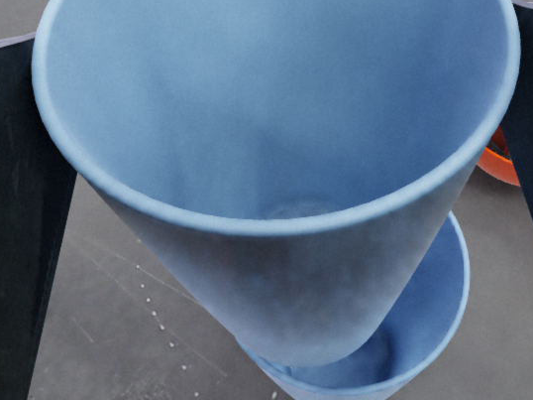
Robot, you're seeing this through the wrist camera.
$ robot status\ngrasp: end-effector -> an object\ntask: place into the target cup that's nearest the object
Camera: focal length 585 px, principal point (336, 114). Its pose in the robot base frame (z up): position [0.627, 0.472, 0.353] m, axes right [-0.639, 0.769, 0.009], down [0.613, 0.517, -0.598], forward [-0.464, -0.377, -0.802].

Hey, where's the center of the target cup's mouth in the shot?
(342, 256)
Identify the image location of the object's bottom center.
(305, 278)
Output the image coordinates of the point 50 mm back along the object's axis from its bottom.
(298, 207)
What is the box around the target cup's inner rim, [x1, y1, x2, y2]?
[221, 155, 463, 387]
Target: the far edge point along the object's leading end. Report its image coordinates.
(305, 203)
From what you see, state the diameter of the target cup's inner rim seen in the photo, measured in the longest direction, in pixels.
243 px
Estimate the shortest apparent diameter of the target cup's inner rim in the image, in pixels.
230 px
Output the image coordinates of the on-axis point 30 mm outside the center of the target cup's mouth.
(344, 216)
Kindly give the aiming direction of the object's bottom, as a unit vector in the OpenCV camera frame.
[-0.01, 0.60, 0.80]
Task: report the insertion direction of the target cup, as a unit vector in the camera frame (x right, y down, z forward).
[-0.01, 0.60, 0.80]
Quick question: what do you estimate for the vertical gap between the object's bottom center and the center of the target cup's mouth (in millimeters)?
2 mm
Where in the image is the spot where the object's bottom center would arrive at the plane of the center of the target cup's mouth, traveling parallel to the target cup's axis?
(306, 280)
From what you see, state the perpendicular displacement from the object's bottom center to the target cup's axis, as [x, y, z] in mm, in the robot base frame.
[-14.2, 4.0, 0.0]
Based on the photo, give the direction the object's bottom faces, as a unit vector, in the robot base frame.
[0.00, 0.00, -1.00]
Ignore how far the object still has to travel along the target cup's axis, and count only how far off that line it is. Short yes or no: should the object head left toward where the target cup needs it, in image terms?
No
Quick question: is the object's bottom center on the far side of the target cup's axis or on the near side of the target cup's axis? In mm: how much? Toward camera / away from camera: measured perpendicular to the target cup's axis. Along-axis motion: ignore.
Near side, 8 mm
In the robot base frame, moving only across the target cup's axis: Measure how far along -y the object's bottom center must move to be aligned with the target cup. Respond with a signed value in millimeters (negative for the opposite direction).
-4
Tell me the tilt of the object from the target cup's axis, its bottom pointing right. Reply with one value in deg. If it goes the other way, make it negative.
0
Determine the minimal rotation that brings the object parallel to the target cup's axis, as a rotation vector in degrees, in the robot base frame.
[0, 0, 0]
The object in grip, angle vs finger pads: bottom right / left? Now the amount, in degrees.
0°
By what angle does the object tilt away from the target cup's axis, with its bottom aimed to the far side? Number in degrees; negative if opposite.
0
